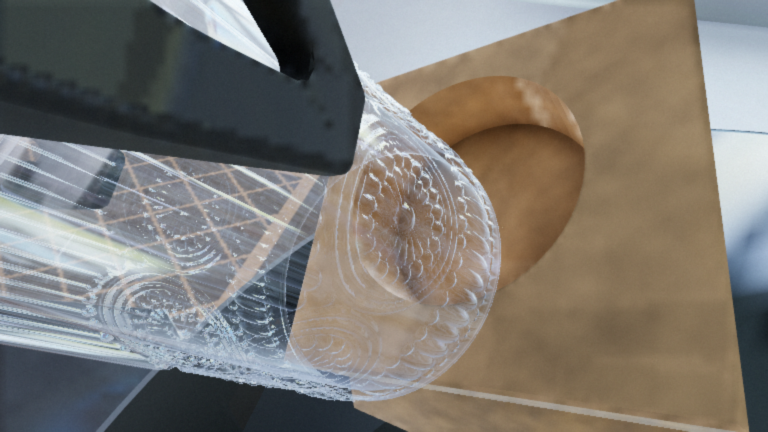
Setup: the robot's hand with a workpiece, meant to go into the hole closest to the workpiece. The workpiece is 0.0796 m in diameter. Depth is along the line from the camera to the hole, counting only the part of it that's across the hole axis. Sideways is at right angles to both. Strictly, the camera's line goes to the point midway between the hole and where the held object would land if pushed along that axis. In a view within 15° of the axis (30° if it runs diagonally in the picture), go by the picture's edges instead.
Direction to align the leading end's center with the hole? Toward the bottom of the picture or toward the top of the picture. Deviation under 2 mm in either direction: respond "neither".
up

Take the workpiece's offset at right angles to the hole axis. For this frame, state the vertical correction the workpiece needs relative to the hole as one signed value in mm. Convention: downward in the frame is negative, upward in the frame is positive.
+34 mm

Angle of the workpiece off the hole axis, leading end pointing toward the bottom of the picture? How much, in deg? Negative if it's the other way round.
-1

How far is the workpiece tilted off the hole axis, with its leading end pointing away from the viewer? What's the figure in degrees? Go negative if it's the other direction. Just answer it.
5

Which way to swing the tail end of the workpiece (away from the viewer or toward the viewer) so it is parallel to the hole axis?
away

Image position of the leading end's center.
[376, 262]

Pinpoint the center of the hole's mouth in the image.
[450, 181]

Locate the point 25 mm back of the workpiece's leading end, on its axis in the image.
[325, 236]

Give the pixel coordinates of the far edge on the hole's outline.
[381, 140]

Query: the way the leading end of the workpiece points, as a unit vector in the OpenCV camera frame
[0.53, 0.35, 0.77]

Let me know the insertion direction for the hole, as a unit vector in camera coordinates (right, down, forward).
[0.57, 0.40, 0.72]

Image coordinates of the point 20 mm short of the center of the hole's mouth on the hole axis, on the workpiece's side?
[418, 149]

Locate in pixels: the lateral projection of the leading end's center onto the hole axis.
[439, 170]

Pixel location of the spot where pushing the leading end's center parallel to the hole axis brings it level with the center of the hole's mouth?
[390, 270]
